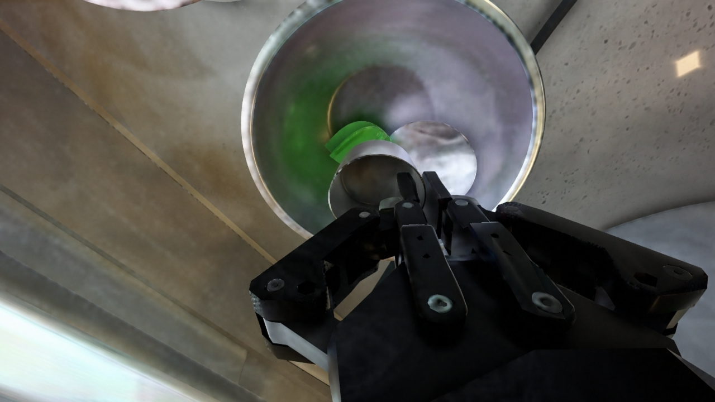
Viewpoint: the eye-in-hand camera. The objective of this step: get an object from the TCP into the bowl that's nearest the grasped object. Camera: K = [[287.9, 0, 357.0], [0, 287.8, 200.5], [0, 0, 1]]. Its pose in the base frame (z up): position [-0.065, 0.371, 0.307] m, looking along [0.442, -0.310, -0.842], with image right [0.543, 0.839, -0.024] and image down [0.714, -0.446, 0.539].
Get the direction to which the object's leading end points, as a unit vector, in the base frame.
[0.01, -0.02, -1.00]
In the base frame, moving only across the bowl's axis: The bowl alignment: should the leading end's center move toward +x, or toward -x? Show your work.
Move to the right ≈ 10.3 mm, along [0.41, 0.91, 0.00]
Move away from the viewer ≈ -2.7 mm, along [0.91, -0.41, 0.00]
x: 10.3 × 0.41 + -2.7 × 0.91 = 1.8 mm
So: +x
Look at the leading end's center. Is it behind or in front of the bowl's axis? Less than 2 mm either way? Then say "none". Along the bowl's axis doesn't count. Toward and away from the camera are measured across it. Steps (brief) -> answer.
Leading end at [376, 174], bowl at [389, 155]
Gap along the axis ≈ 19.0 mm
Pushed straight in, it lands at [375, 161]
Its miss has a component of 3.7 px away from the viewer
Scale that way ≈ 1.35 px/mm
Offset = 3.7 / 1.35 = 2.7 mm
So: Behind
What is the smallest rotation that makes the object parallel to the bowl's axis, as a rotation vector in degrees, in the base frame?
[1, 0, 0]
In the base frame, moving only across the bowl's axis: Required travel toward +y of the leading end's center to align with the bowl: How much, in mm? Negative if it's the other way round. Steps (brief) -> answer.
Move to the right ≈ 10.3 mm, along [0.41, 0.91, 0.00]
Move away from the viewer ≈ -2.7 mm, along [0.91, -0.41, 0.00]
y: 10.3 × 0.91 + -2.7 × -0.41 = 10.5 mm
So: 10.5
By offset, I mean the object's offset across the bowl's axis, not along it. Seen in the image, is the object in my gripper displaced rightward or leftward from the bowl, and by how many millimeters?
Leftward, 10.3 mm
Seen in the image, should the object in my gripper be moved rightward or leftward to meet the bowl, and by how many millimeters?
Rightward, 10.3 mm
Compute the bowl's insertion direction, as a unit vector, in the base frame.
[0.00, 0.00, -1.00]
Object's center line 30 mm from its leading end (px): [378, 198]
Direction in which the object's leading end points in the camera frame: [0.01, -0.52, 0.85]
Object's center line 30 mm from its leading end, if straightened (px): [377, 199]
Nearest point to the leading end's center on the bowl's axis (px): [392, 168]
